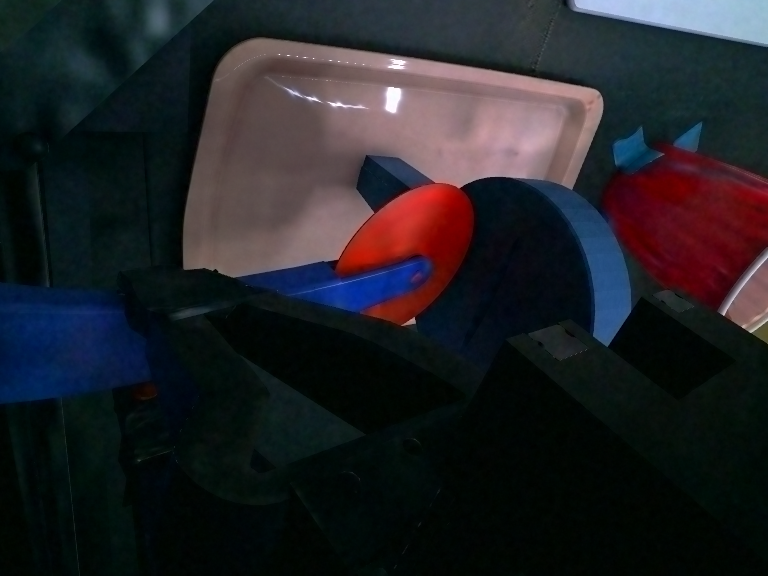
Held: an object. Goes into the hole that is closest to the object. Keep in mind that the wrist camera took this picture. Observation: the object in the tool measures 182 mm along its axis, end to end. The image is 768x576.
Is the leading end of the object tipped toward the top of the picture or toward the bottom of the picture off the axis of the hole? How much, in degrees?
Up, 5°

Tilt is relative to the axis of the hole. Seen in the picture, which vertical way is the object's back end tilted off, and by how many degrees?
Down, 5°

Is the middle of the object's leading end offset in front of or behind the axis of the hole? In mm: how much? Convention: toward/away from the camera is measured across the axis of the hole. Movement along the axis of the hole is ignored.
Behind, 6.3 mm

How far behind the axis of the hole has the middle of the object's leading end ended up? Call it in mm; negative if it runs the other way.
6.3

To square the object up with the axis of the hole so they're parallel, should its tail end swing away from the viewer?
Yes

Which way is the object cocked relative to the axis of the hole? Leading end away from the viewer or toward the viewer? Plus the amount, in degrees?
Away, 6°
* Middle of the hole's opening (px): (486, 300)
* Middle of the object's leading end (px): (464, 255)
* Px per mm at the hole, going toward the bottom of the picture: 2.8
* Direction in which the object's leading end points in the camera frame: [0.75, -0.14, 0.65]
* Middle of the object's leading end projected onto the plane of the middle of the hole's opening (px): (471, 255)
